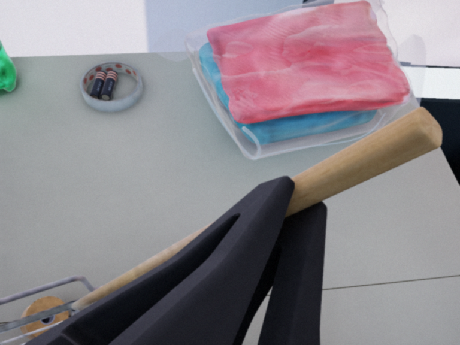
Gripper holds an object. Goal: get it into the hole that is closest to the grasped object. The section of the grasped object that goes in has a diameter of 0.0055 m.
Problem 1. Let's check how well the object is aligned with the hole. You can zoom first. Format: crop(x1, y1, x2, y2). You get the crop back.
crop(20, 245, 120, 345)
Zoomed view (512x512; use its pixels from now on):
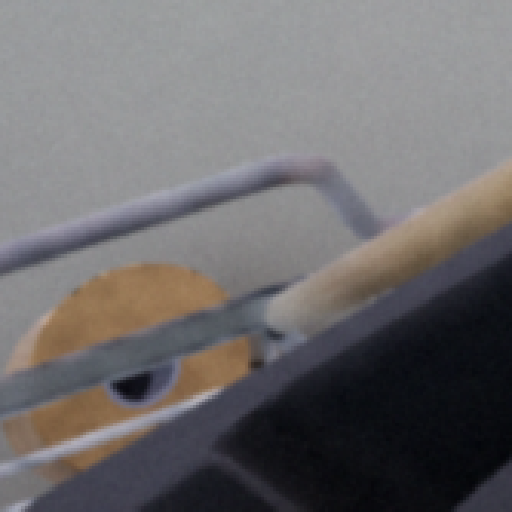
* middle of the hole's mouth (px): (141, 369)
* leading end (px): (284, 313)
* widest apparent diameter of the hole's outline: 68 px
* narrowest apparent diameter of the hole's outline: 59 px
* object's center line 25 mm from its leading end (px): (347, 282)
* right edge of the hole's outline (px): (173, 370)
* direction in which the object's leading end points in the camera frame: [-0.57, 0.39, 0.72]
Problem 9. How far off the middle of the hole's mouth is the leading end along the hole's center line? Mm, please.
Unclear from nearly end-on: roughly 73 to 113 mm. A look from the side would help.
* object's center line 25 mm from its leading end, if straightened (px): (332, 291)
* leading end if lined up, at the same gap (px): (275, 301)
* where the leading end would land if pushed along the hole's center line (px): (148, 378)
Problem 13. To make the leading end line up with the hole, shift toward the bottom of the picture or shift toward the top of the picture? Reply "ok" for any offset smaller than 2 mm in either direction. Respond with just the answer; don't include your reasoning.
ok
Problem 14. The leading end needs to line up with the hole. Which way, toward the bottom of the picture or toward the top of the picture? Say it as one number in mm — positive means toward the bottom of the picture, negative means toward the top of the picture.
-1.4
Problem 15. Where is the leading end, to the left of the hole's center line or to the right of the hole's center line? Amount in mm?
1.3 mm right
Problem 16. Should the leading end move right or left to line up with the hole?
left
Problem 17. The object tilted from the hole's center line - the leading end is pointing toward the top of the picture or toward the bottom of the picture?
down
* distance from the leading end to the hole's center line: 1.9 mm
